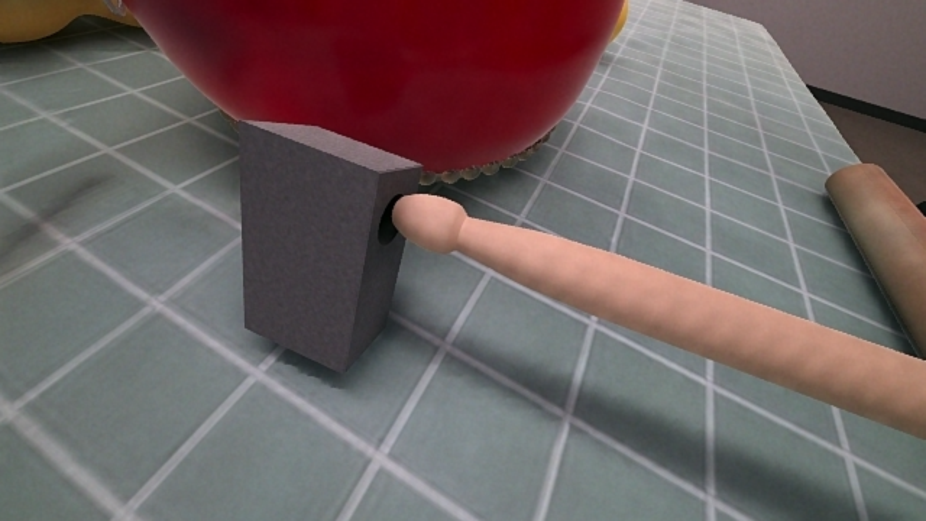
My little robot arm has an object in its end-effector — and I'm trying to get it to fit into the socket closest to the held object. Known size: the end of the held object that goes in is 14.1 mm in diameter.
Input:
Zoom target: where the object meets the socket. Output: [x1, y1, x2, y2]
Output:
[290, 50, 580, 340]
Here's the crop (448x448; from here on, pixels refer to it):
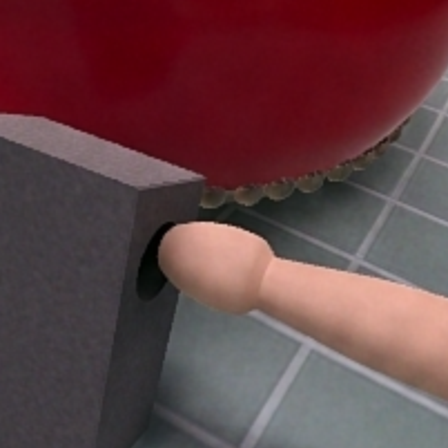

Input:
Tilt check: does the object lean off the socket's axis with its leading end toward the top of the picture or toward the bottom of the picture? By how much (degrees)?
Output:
down, 1.2°

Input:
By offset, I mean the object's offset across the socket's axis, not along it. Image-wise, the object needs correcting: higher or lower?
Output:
Lower

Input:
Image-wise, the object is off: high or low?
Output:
High

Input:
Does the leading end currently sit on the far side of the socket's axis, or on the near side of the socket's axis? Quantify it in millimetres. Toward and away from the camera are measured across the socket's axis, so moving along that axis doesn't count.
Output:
near side, 2 mm

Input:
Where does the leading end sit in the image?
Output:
[165, 246]

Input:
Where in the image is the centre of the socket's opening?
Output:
[159, 262]

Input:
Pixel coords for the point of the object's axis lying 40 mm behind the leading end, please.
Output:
[390, 329]

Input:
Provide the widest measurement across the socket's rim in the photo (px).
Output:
85 px

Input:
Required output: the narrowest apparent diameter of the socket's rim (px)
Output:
33 px

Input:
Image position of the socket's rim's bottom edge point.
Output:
[144, 302]

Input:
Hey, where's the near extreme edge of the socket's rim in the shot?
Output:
[142, 256]

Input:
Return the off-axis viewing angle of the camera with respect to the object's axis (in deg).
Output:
67.9°

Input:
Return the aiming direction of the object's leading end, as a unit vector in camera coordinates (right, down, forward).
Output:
[-0.93, -0.35, 0.12]

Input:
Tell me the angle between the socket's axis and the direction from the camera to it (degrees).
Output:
68.1°

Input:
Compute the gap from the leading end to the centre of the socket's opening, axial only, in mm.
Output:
1 mm

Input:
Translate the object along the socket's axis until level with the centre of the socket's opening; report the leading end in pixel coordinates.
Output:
[161, 245]

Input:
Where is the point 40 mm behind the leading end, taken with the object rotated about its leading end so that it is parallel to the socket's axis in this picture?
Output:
[388, 333]
